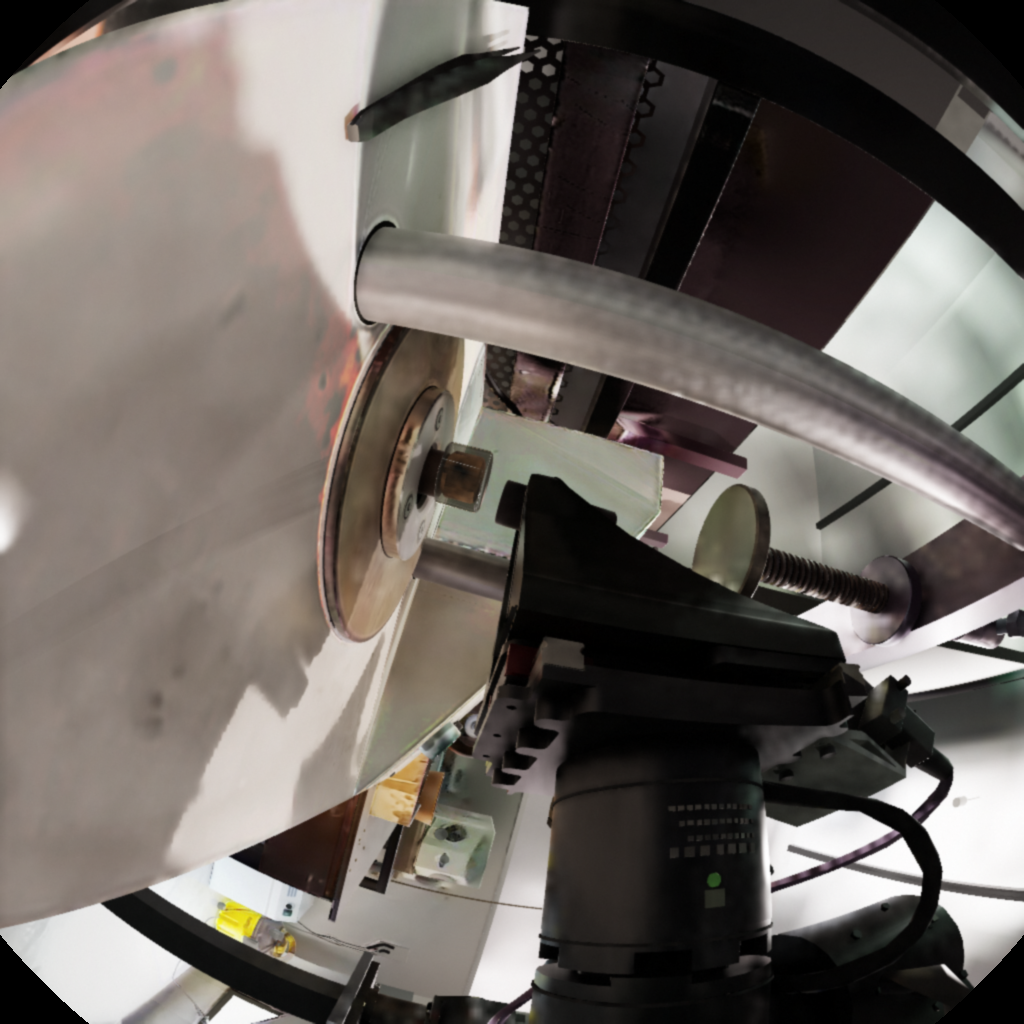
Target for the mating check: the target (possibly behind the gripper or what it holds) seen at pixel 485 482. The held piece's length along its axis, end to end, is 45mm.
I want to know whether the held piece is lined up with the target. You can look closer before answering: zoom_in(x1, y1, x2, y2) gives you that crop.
zoom_in(420, 420, 570, 570)
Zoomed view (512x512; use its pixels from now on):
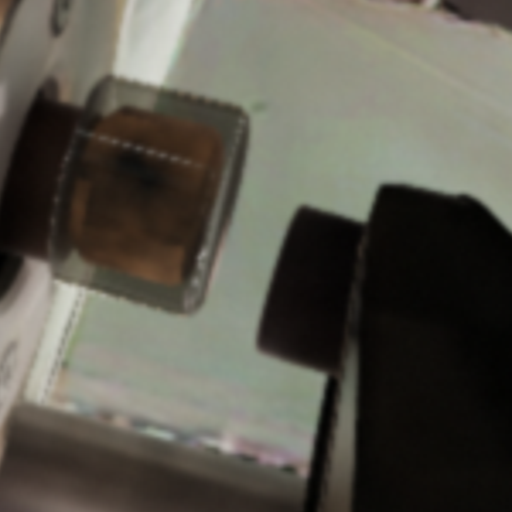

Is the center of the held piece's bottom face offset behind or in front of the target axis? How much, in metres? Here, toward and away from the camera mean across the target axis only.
Unclear from this view: probably between 0.0010 m in front and 0.0180 m behind. I'd look again from closer, or from another side.

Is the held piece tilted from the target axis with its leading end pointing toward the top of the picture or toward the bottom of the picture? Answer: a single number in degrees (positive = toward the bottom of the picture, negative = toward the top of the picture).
-2

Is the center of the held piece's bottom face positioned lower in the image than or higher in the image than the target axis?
Lower

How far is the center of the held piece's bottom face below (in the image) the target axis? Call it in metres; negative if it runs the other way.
0.0055

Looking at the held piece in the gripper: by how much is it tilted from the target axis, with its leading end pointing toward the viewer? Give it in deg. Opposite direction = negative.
-1

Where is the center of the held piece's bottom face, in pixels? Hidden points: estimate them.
[276, 278]

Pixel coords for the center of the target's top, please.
[224, 214]

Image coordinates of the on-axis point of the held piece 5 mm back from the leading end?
[318, 290]

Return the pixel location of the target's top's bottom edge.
[197, 318]

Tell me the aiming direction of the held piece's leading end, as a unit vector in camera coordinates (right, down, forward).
[-0.96, -0.29, 0.04]

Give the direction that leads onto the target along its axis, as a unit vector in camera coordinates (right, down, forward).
[-0.97, -0.26, 0.01]

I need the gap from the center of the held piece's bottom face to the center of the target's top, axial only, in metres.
0.0073 m

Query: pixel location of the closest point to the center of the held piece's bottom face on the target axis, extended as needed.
[287, 231]

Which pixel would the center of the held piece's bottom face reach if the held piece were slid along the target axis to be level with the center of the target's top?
[215, 262]

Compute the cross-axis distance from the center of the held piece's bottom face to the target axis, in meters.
0.0064 m

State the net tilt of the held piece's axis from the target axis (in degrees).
2°
